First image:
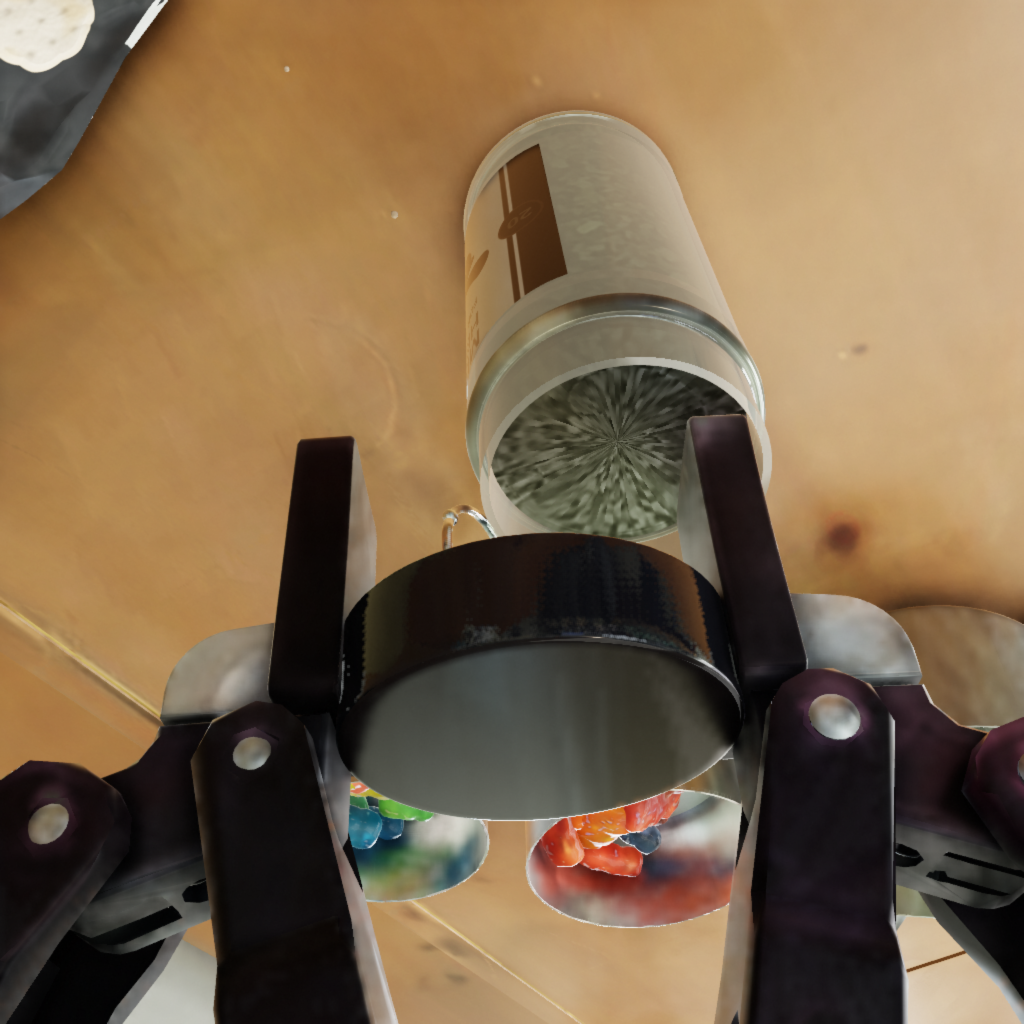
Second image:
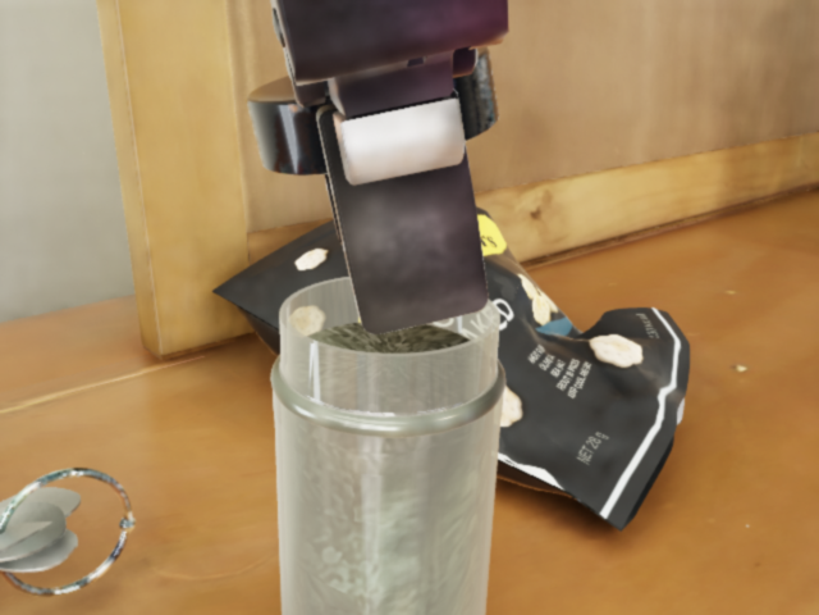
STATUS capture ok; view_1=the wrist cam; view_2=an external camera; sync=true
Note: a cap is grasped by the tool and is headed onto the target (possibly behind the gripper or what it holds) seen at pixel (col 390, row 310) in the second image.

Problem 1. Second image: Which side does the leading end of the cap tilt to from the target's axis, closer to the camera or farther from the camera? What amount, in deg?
3° farther
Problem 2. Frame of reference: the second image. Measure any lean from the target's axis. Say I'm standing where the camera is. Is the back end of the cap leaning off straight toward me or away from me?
Toward
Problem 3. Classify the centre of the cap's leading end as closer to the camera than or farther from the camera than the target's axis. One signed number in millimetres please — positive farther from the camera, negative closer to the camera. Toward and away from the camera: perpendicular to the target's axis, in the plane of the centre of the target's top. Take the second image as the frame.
14.1
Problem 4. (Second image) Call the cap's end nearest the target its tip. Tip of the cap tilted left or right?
Right
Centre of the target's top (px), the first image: (626, 483)
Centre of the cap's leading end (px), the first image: (533, 646)
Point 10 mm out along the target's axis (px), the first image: (635, 530)
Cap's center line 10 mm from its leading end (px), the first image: (540, 724)
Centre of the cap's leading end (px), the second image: (380, 137)
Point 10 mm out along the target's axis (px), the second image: (391, 258)
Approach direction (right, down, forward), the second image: [-0.03, 0.93, 0.36]
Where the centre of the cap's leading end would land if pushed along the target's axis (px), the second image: (377, 283)
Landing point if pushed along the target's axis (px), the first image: (522, 492)
